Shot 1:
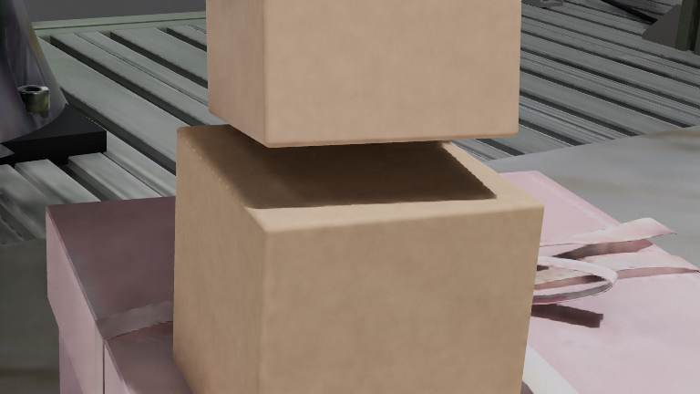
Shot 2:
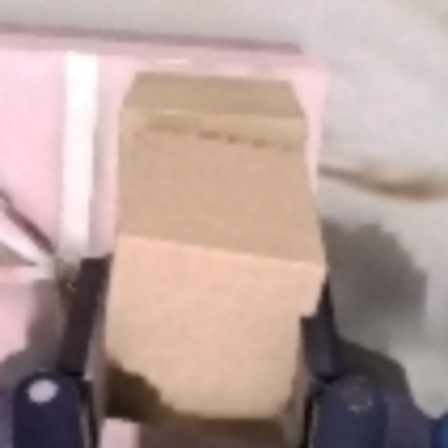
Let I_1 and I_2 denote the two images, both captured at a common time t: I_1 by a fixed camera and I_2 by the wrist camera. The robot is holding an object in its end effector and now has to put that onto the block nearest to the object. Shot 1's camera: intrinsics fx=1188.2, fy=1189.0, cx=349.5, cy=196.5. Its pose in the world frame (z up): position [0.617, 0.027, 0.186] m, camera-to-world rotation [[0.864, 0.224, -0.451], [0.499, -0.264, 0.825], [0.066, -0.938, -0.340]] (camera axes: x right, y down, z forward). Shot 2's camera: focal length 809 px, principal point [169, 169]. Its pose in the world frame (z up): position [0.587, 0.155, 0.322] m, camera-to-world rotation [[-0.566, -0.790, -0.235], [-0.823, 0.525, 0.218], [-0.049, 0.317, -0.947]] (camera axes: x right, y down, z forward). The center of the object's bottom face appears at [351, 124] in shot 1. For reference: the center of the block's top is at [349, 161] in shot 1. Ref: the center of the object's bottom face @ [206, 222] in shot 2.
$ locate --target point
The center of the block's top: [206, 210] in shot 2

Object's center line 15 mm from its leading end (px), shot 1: [350, 37]
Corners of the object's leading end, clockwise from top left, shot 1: [207, 113], [415, 106], [520, 137], [265, 148]
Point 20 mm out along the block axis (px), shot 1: [357, 49]
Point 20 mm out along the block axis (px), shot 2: [206, 240]
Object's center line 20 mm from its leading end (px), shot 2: [204, 267]
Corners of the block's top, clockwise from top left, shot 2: [118, 107], [310, 119], [289, 305], [111, 293]
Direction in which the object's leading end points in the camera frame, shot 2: [0.06, -0.48, 0.88]
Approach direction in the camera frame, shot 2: [0.05, -0.32, 0.95]
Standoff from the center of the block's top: 6.5 mm
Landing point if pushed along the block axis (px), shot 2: [206, 212]
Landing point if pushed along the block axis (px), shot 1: [348, 160]
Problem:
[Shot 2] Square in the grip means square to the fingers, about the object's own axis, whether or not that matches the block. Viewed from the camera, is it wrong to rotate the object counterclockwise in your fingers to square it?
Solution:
No
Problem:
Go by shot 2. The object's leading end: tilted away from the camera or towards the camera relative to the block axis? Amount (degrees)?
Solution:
10 degrees towards
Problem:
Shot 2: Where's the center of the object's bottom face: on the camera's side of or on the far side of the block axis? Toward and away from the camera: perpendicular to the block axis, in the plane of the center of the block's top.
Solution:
Far side
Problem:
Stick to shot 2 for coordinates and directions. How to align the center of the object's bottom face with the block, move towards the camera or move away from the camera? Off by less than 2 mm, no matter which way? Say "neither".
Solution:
neither
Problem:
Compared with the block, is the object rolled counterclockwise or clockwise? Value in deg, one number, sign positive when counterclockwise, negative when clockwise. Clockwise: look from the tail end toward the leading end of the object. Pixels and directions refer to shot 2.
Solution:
-6
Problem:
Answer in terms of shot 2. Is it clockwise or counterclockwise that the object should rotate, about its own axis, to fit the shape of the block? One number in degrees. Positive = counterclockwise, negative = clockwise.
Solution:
6
